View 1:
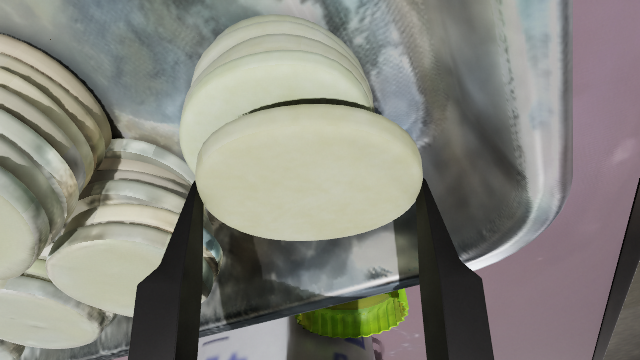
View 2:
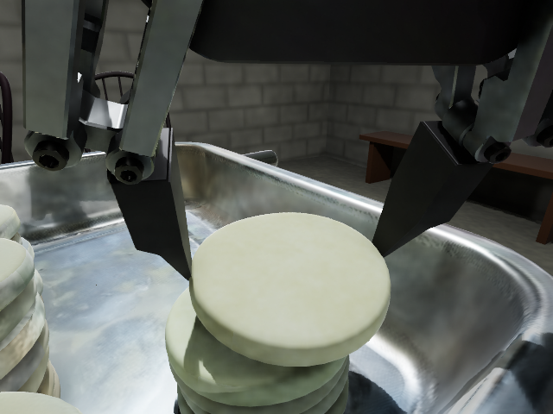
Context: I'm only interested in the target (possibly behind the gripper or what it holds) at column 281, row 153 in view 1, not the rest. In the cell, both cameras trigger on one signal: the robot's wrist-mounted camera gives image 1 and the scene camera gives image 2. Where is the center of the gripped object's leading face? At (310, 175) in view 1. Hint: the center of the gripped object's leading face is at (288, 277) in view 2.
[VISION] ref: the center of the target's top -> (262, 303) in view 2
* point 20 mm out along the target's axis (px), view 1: (277, 192)
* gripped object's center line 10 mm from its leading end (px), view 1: (310, 199)
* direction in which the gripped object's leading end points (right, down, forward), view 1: [-0.03, -0.82, 0.57]
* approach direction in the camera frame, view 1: [-0.02, -0.71, 0.70]
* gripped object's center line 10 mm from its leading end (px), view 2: (290, 258)
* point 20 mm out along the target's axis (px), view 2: (261, 261)
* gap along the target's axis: 0.0113 m
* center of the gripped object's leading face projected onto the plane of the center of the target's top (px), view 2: (288, 300)
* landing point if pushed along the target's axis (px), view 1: (310, 154)
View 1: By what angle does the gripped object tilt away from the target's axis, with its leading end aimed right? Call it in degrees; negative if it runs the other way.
-1
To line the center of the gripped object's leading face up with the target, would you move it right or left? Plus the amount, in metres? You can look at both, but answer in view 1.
left, 0.0109 m
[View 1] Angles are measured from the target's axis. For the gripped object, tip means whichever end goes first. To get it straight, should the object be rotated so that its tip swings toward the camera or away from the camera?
Away from the camera
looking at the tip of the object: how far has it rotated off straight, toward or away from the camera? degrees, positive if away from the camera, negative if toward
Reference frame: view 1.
-10°
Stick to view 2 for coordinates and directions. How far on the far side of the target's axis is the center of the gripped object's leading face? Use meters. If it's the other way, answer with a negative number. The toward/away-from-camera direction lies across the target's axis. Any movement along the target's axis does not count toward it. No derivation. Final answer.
0.0016
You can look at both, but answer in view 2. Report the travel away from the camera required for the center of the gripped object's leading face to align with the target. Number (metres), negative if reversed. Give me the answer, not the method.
-0.0016
